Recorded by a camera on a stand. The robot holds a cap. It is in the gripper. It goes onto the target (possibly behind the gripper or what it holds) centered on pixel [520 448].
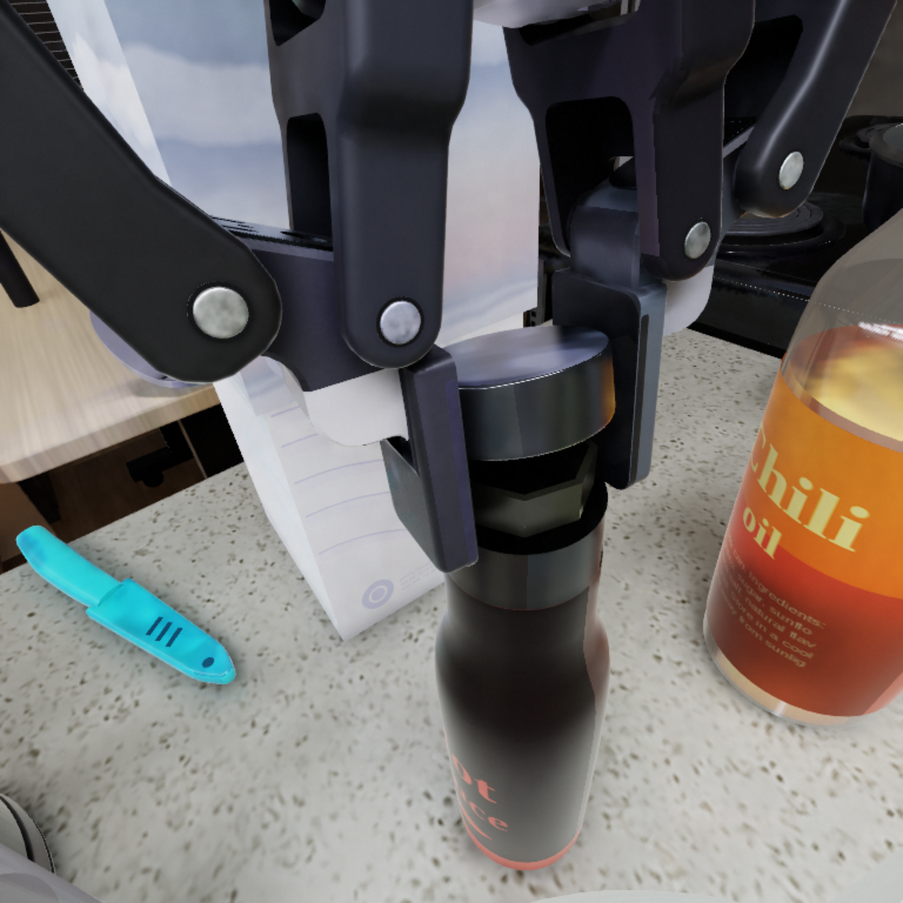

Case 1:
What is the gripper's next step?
Tilt the cap's upper end 7.5° right and 13.3° towards the camera, pivoting on its leading end. Then guide it straight on.
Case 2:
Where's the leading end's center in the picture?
(517, 420)
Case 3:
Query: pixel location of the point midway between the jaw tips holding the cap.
(522, 500)
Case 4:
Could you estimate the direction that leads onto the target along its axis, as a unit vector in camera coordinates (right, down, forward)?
[0.08, 0.78, 0.62]
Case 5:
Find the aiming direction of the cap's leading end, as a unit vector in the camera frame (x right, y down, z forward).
[0.18, 0.90, 0.40]
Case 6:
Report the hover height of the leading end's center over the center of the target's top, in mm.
6.5
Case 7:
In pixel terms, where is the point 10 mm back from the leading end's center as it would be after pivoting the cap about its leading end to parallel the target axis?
(517, 369)
